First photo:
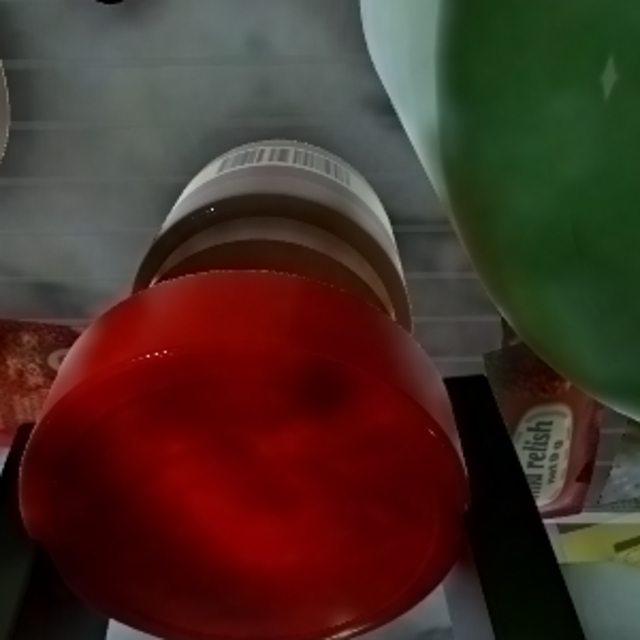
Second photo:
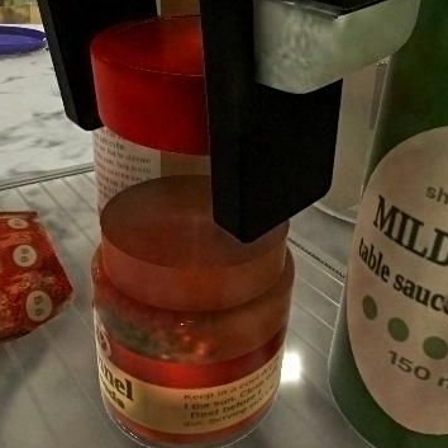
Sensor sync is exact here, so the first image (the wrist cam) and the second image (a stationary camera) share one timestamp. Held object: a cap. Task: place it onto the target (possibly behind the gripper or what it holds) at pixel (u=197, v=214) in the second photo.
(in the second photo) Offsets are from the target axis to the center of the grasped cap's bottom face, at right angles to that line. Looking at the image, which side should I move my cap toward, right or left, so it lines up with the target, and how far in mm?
Left, 3 mm

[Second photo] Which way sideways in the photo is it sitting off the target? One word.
right

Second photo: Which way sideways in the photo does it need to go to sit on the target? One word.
left

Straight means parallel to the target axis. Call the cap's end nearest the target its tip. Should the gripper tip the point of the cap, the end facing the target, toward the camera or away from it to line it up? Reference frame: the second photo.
Toward the camera

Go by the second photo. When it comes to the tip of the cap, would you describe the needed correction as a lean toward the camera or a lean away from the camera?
Toward

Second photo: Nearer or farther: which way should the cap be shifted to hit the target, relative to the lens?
Nearer

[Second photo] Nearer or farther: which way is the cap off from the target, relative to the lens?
Farther

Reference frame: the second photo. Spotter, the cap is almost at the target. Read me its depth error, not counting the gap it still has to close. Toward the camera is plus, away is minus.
-2 mm

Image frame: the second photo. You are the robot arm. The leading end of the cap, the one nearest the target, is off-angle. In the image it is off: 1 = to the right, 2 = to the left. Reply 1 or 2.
1

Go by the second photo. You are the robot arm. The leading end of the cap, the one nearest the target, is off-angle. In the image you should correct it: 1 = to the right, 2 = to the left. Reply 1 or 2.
2
